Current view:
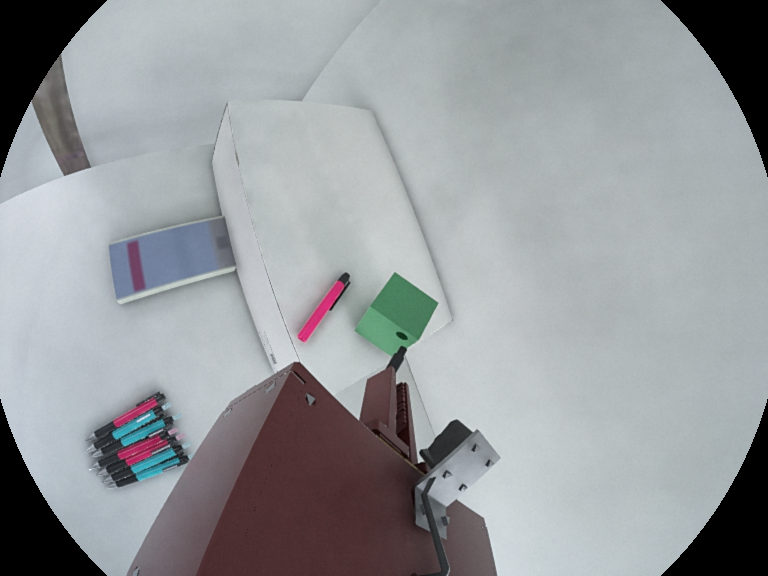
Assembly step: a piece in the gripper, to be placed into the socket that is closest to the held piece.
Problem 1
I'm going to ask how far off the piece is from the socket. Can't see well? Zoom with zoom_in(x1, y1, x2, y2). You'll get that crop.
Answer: zoom_in(350, 280, 450, 380)
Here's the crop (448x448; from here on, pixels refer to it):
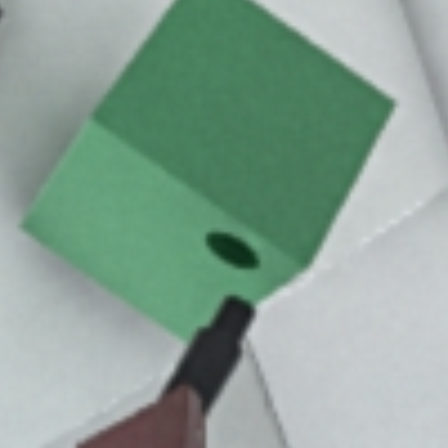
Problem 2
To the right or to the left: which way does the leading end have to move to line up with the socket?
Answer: left
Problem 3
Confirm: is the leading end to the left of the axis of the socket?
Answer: no
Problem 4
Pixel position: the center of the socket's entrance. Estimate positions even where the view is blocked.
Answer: x=232, y=251
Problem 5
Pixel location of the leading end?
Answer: x=239, y=307
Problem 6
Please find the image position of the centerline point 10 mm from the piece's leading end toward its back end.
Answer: x=216, y=348
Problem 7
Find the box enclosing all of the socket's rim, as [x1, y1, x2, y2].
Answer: [205, 231, 260, 270]
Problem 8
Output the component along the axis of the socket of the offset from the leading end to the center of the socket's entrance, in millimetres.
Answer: 9.2
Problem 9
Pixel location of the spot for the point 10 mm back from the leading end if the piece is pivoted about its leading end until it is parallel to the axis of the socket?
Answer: x=214, y=351
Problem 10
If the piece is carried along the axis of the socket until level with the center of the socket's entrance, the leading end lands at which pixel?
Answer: x=262, y=268
